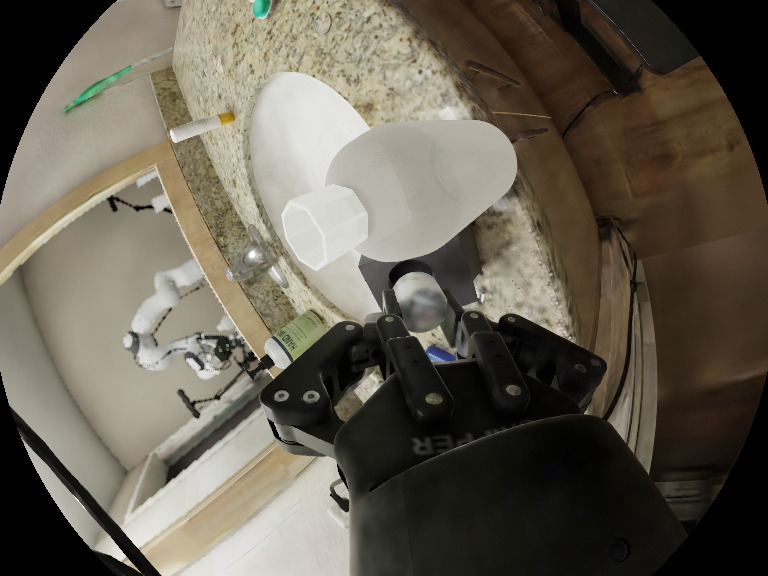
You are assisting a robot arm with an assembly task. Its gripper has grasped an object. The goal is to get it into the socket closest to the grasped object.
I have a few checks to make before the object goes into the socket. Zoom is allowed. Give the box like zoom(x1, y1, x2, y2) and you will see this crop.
zoom(320, 230, 440, 350)
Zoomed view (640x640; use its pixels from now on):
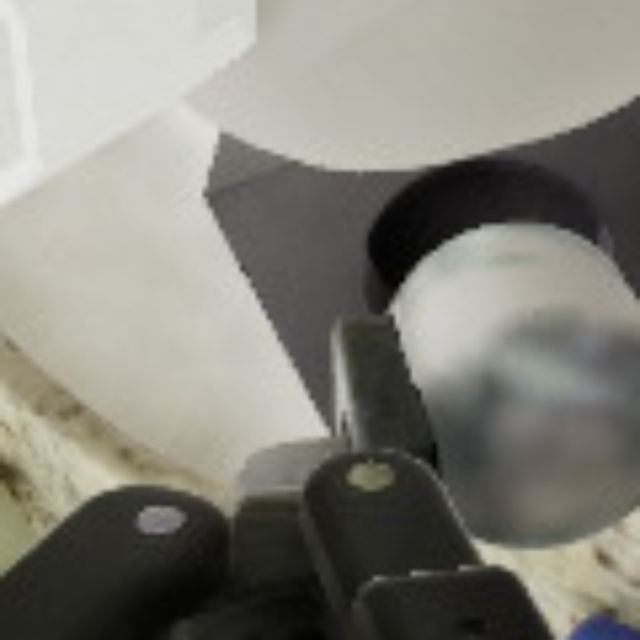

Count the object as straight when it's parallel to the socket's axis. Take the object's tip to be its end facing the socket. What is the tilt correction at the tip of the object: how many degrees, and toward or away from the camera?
4.2° toward the camera

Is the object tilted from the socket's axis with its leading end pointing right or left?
left

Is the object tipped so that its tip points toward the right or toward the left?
Its tip points toward the left.

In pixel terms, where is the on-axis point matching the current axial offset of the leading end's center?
(497, 357)

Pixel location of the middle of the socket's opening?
(488, 272)

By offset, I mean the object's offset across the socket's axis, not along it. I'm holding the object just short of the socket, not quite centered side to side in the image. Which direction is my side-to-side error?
Rightward.

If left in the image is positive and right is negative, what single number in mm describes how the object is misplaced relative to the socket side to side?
-1.7 mm

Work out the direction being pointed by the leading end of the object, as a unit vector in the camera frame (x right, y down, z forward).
[-0.08, -0.43, 0.90]

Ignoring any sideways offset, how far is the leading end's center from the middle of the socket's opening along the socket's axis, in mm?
20.4 mm

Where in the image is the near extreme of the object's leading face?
(495, 224)

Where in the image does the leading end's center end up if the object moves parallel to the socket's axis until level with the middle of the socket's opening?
(500, 259)

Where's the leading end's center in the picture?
(510, 342)

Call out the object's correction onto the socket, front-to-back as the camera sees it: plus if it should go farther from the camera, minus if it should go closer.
+1.8 mm

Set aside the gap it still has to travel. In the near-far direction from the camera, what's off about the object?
It's too near the camera.

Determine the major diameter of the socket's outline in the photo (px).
252

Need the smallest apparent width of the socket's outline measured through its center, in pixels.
219
